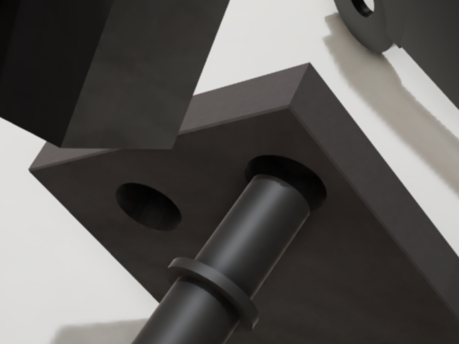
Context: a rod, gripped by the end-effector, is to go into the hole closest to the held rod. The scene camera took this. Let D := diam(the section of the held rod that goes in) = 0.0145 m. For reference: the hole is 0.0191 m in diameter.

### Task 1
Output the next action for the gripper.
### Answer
Swing the rod's back end 9° to the right and 8° nearer to the camera, pivoting on its leading end. Then slide it straight in.
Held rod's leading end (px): (280, 196)
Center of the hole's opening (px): (285, 184)
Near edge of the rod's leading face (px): (286, 182)
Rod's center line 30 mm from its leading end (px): (207, 301)
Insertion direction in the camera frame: [0.45, -0.73, 0.52]
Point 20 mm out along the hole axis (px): (253, 253)
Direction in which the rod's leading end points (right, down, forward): [0.59, -0.72, 0.36]
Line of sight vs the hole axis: 54°
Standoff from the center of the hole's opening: 4 mm
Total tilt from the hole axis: 12°
